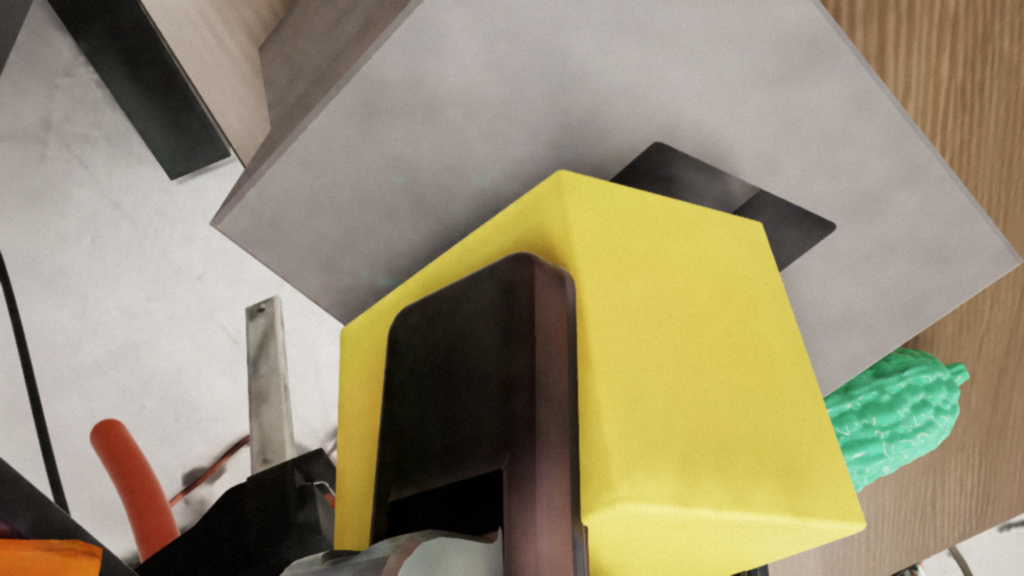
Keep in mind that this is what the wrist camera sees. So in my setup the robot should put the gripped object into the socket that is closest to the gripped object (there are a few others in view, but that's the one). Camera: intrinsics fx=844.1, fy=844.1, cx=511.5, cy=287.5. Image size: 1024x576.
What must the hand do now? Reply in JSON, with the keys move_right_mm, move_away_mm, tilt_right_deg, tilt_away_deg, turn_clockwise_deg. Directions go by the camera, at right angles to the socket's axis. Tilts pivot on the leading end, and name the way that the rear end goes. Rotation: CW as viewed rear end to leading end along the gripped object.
{"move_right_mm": 12.8, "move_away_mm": 11.3, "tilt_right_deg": 0, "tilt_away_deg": -24, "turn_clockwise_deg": 0}
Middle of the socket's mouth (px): (639, 275)
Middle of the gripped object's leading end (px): (542, 278)
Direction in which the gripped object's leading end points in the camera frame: [-0.11, -0.81, 0.58]
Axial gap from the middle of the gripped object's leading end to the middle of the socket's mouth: 15 mm
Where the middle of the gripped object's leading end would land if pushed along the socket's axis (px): (537, 225)
